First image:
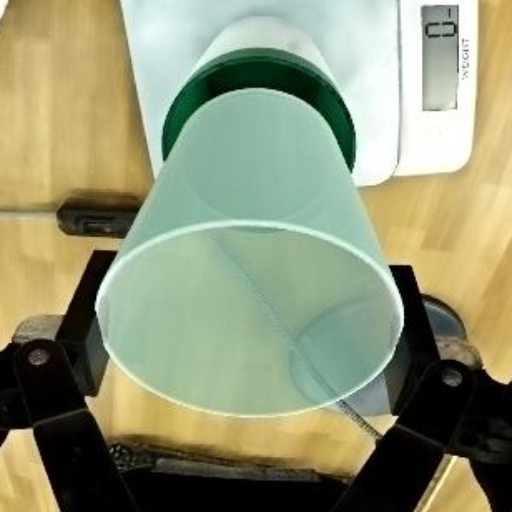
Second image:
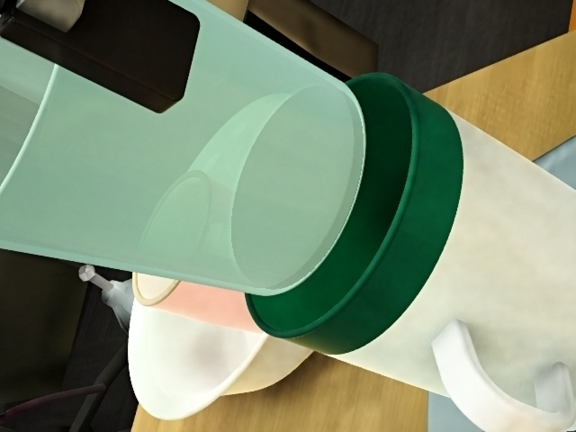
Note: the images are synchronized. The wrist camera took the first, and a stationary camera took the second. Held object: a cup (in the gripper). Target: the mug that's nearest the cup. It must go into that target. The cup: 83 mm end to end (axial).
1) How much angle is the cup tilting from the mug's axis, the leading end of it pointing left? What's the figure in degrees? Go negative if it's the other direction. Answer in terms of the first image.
1.0
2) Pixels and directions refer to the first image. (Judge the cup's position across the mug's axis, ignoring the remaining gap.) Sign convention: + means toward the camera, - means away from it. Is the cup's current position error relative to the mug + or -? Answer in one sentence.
The error is +.
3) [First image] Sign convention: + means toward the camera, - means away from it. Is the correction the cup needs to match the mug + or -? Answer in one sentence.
The correction is -.
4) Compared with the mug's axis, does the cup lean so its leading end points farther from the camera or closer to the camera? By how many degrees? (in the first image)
closer, 6.0 degrees
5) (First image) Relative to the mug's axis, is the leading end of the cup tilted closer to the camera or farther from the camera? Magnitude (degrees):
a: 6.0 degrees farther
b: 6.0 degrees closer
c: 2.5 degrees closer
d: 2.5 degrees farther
b
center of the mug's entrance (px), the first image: [258, 152]
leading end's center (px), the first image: [256, 159]
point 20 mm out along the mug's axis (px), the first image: [256, 177]
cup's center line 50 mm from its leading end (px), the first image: [252, 252]
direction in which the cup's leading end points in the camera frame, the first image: [0.13, -0.52, 0.85]
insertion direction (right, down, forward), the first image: [0.14, -0.43, 0.89]
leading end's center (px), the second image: [297, 187]
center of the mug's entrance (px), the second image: [322, 201]
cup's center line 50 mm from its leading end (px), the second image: [126, 123]
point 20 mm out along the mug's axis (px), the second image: [259, 171]
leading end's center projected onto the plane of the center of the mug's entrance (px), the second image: [322, 198]
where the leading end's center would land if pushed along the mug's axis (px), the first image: [257, 149]
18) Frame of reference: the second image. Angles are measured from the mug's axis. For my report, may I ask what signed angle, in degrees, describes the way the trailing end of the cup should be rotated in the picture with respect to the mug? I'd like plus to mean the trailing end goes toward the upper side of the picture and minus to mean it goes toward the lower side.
+4.6°
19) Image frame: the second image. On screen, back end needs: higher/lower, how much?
Higher, 4.6°
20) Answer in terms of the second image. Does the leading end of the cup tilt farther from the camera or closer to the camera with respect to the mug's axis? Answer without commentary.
farther
